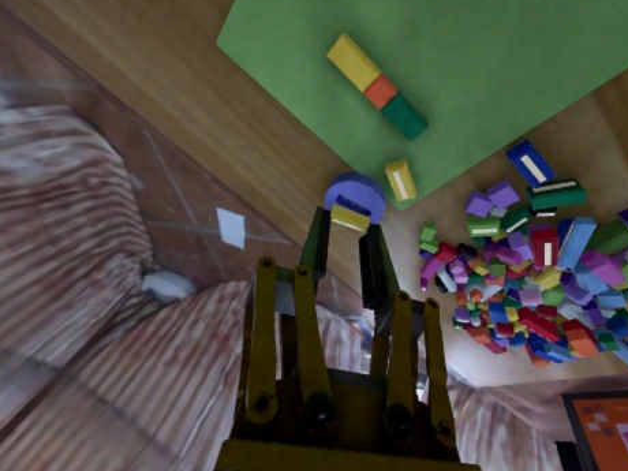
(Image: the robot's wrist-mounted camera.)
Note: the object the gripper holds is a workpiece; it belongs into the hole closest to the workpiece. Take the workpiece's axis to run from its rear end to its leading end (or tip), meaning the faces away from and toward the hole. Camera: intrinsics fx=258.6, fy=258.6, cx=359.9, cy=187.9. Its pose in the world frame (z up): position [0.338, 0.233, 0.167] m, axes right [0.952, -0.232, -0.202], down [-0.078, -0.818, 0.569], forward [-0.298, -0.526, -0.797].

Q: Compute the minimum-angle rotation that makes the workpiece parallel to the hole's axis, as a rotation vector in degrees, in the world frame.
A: [-10, -5, 0]
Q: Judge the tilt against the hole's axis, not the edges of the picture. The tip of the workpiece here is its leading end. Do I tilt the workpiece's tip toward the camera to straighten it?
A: No.
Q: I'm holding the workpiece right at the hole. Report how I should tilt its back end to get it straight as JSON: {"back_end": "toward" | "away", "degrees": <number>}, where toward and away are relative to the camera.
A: {"back_end": "toward", "degrees": 7}
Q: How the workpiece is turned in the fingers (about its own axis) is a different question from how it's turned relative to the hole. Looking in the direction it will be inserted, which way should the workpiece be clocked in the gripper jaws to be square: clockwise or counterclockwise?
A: Counterclockwise
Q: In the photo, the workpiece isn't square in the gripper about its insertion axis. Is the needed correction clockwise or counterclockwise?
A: Counterclockwise
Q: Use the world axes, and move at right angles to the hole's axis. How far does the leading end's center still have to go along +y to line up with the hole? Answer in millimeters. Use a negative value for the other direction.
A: -5.0
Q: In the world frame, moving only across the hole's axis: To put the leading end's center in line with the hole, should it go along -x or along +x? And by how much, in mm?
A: 2.0 mm -x
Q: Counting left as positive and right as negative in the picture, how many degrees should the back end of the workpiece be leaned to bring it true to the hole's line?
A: 9°
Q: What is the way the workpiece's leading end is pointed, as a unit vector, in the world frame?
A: [-0.08, 0.18, -0.98]
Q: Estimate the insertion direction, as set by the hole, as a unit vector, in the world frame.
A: [0.00, 0.00, -1.00]
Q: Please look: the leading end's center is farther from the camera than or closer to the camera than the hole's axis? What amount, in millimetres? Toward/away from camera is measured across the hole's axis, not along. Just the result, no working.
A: 5.3 mm closer
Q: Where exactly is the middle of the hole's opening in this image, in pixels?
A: x=353, y=206
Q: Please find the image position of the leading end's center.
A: x=350, y=213
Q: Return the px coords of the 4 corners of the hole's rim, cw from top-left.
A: x=339, y=194, x=372, y=212, x=367, y=218, x=334, y=200
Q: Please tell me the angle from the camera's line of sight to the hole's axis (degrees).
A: 41
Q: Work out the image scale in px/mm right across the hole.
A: 1.1
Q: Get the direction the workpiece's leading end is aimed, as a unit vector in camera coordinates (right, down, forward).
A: [0.08, -0.70, 0.71]
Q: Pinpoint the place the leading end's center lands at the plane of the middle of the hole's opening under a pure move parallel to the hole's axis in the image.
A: x=354, y=202
